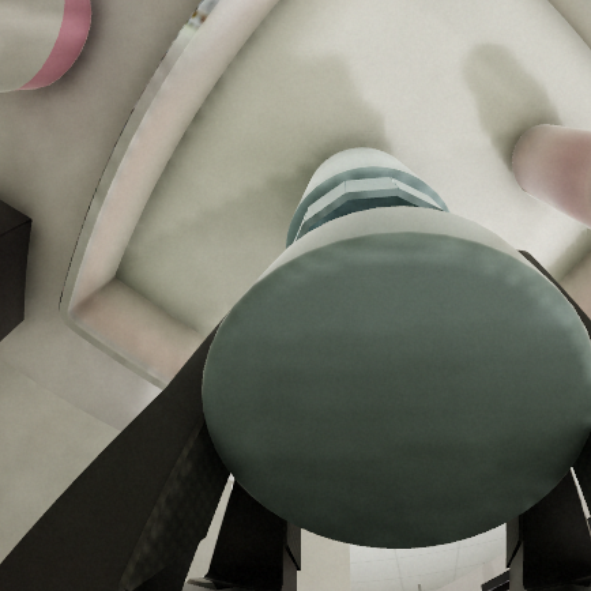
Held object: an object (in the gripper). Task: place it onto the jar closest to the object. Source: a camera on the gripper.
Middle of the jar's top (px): [378, 280]
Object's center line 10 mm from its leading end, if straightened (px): [410, 417]
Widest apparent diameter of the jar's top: 183 px
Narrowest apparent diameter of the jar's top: 165 px
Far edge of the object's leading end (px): [418, 468]
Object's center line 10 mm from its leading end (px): [400, 412]

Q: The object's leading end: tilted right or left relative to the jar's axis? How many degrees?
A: 6° right

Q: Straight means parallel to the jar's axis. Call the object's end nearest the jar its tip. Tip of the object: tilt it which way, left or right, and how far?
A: 6° to the left
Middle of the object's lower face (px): [399, 364]
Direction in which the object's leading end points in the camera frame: [0.08, -0.41, 0.91]

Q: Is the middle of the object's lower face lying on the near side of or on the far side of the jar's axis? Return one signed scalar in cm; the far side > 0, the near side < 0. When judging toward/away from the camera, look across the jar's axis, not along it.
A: +0.03
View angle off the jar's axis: 25°

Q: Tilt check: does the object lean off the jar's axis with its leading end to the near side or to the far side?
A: Far side

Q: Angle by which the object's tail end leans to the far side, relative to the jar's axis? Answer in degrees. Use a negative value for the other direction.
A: -6
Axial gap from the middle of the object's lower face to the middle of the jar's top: 2.66 cm
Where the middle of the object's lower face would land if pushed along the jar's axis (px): [381, 280]
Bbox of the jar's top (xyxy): [286, 189, 467, 355]
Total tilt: 8°
